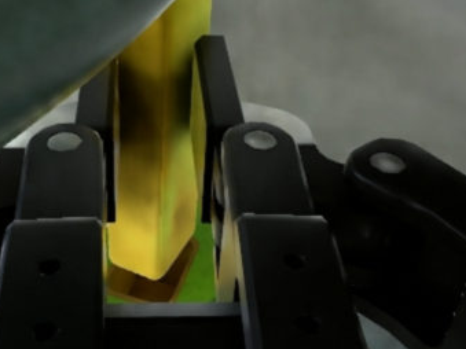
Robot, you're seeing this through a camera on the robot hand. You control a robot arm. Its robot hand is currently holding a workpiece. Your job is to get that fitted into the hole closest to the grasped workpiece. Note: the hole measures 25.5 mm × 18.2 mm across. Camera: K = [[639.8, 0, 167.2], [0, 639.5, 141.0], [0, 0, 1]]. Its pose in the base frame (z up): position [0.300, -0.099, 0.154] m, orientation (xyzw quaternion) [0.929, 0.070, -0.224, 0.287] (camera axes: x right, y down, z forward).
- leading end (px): (152, 248)
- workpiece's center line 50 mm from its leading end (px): (156, 80)
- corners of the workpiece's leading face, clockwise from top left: (147, 216), (195, 233), (158, 286), (106, 265)
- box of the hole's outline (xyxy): [102, 226, 196, 307]
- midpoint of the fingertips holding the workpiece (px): (155, 76)
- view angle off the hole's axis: 44 degrees
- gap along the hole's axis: 8.8 mm
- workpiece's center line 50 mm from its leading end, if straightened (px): (156, 84)
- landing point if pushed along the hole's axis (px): (152, 272)

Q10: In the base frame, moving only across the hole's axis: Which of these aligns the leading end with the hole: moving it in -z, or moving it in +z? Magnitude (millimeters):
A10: -z, 2.5 mm

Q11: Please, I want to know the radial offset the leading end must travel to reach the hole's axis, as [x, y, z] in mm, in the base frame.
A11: [-1.6, 0.1, -2.5]

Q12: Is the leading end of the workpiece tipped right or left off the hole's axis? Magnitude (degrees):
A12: 0 degrees

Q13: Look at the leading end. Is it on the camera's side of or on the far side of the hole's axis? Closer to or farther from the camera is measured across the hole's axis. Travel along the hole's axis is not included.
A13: camera's side

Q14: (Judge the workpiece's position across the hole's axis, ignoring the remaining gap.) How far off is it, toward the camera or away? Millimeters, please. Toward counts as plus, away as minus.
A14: +3.0 mm

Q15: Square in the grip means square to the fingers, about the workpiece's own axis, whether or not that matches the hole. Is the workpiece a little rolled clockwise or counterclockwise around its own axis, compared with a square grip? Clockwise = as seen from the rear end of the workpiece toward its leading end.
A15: clockwise

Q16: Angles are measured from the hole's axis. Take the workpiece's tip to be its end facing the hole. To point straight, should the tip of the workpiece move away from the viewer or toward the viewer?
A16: away

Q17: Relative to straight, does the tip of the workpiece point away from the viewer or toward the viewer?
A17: toward

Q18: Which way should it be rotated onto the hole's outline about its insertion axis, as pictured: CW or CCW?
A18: CCW

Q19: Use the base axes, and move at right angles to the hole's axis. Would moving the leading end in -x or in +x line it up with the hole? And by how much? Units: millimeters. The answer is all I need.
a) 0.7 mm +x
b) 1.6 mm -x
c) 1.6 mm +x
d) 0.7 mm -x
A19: b

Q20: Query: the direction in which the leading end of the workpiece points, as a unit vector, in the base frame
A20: [-0.02, -1.00, 0.03]

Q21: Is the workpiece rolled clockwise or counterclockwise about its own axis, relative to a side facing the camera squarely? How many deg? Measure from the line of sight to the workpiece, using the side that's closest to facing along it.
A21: clockwise, 27 degrees
